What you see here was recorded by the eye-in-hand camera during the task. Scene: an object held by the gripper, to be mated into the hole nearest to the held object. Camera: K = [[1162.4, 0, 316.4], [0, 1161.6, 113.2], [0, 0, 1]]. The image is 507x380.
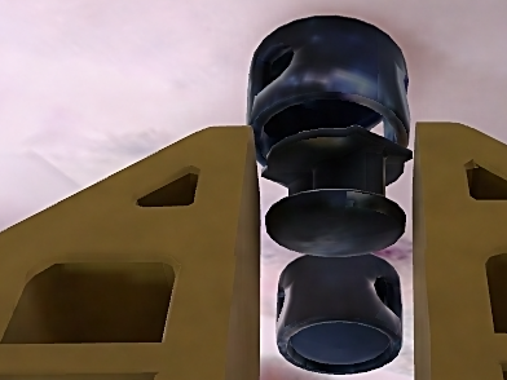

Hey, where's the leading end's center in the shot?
(335, 158)

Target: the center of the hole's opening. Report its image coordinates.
(328, 143)

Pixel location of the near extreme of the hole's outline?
(328, 100)

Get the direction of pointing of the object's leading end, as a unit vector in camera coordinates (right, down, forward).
[0.01, -0.88, 0.47]

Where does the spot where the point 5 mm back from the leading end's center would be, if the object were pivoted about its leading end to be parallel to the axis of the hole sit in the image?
(335, 201)

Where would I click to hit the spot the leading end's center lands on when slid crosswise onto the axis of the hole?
(327, 172)

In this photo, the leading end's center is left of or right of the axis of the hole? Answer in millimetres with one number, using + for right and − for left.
+0.7

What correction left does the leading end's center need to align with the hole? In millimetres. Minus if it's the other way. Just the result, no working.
+0.7

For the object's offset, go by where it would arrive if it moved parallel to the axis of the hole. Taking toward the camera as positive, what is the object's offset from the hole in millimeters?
2.3 mm

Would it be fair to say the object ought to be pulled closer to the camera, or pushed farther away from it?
pushed

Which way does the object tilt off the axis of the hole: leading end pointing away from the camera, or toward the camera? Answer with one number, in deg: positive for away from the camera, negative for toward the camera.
-11

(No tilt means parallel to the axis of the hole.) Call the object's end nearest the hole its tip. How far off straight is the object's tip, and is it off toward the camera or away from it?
11°, toward the camera

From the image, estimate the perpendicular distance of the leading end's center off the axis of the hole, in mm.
2.4 mm
